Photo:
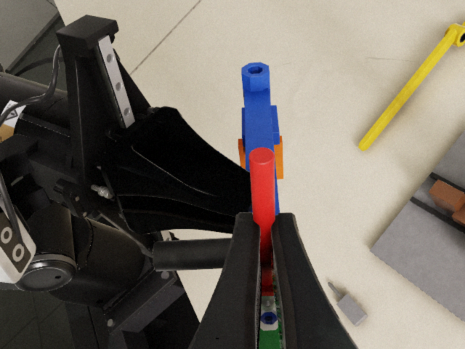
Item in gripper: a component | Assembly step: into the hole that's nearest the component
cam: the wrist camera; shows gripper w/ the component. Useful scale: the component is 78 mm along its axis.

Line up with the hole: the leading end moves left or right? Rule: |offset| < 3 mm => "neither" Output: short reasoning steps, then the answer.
Leading end at (267, 308), hole at (268, 316)
Gap along the axis ≈ 3.0 mm
Pushed straight in, it lands at (267, 312)
Its miss has a component of 0.7 px left
Scale that way ≈ 2.64 px/mm
Offset = 0.7 / 2.64 = 0.3 mm
Answer: neither

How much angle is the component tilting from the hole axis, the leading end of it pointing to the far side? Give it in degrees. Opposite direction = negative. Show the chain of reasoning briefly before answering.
If it were straight, the component would be seen about 27° from end-on
It's seen about 28° from end-on
Its tail end leans 28 - 27 = 1° to the far side, so its leading end points to the near side
Answer: -1

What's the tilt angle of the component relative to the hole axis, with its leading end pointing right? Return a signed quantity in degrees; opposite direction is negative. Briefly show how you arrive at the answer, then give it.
Leading end at (267, 308)
50 mm back along its center line: (264, 225)
If it were straight, that would be at (262, 226)
The difference has a component of 2.3 px right
At about 3.4 px/mm, that's 2.3 / 3.4 = 0.7 mm
Its tail end leans asin(0.7 / 50) = 1° that way, so its leading end points left
Answer: -1

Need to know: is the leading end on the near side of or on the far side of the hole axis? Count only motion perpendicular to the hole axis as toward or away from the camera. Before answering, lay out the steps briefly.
Leading end at (267, 308), hole at (268, 316)
Gap along the axis ≈ 3.0 mm
Pushed straight in, it lands at (267, 312)
Its miss has a component of 4.5 px to the far side
Scale that way ≈ 2.48 px/mm
Offset = 4.5 / 2.48 = 1.8 mm
Answer: far side

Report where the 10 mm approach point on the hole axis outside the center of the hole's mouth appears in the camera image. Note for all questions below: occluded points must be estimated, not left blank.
(267, 303)

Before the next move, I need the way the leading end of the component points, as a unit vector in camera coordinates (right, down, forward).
[0.07, 0.71, 0.70]

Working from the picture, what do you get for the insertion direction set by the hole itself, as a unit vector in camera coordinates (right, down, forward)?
[0.09, 0.70, 0.71]

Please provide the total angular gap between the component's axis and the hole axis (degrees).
1 deg

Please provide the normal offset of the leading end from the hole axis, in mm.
1.8 mm
